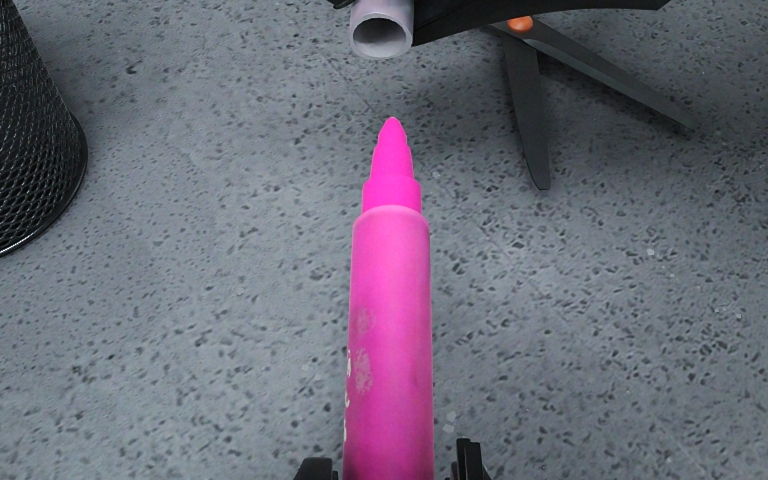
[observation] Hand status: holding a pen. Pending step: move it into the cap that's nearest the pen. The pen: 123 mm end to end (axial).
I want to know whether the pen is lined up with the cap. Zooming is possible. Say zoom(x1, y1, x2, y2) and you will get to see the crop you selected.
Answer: zoom(250, 0, 570, 320)
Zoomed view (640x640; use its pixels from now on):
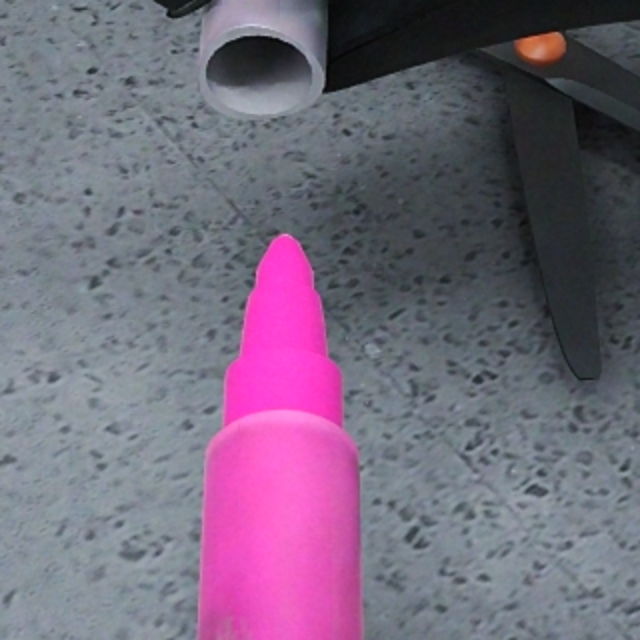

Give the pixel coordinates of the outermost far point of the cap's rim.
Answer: [257, 114]

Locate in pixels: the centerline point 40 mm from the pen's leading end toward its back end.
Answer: [281, 591]

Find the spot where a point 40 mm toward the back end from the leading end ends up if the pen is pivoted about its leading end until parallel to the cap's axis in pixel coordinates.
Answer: [271, 580]

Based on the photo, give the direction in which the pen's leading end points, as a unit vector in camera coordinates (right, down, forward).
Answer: [0.01, -0.89, 0.46]

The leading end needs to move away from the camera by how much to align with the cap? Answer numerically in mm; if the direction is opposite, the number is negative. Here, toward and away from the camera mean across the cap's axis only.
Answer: 5.2

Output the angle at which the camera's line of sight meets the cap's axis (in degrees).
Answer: 44°

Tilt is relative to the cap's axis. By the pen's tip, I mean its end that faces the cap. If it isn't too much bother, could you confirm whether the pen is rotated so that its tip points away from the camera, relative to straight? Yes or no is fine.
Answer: No

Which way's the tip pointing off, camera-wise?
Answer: Toward the camera.

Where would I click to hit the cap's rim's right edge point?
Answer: [313, 78]

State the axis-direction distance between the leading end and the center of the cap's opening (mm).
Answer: 28.3 mm

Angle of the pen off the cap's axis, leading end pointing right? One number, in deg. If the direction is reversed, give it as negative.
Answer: -1

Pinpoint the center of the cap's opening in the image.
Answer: [259, 76]

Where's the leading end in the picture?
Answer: [285, 237]

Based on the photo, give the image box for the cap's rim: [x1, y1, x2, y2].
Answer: [206, 34, 312, 114]

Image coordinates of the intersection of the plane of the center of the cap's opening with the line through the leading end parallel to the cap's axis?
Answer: [293, 44]
